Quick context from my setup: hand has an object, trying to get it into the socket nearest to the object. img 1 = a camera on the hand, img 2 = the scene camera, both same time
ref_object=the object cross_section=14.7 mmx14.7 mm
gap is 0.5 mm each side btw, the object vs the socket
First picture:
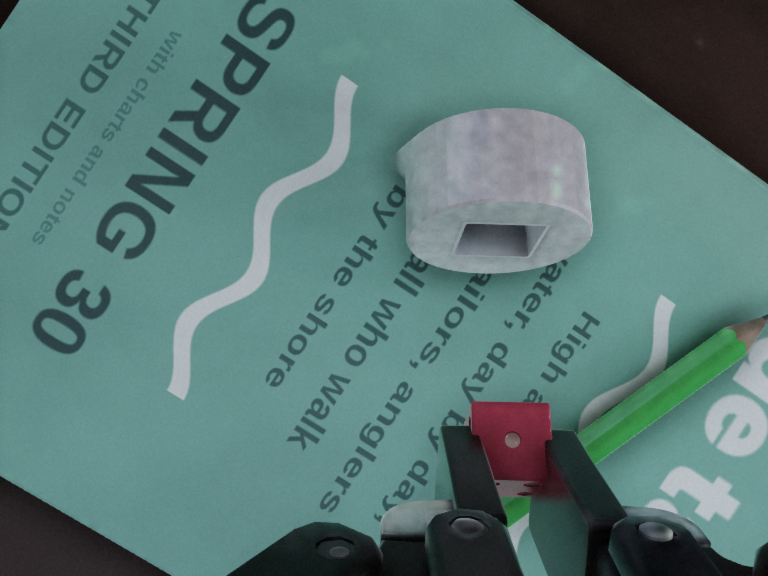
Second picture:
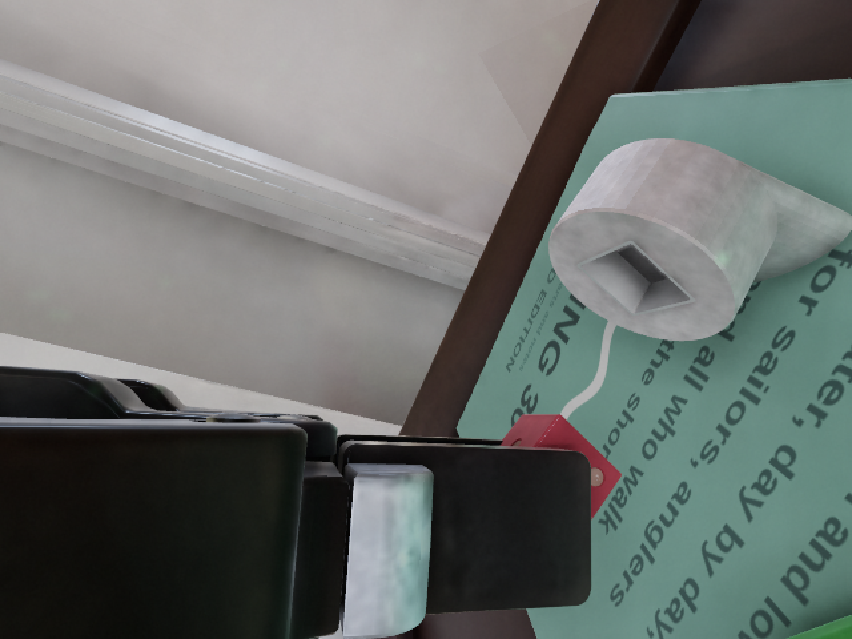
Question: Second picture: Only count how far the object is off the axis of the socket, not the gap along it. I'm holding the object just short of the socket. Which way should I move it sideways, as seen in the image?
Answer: Left.
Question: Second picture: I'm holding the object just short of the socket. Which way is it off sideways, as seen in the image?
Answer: Right.
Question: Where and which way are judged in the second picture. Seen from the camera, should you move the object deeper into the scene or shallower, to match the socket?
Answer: Shallower
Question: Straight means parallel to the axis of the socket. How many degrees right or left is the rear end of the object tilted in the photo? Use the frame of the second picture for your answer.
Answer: 5.4° left.
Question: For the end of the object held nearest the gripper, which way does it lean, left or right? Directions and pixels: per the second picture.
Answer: left
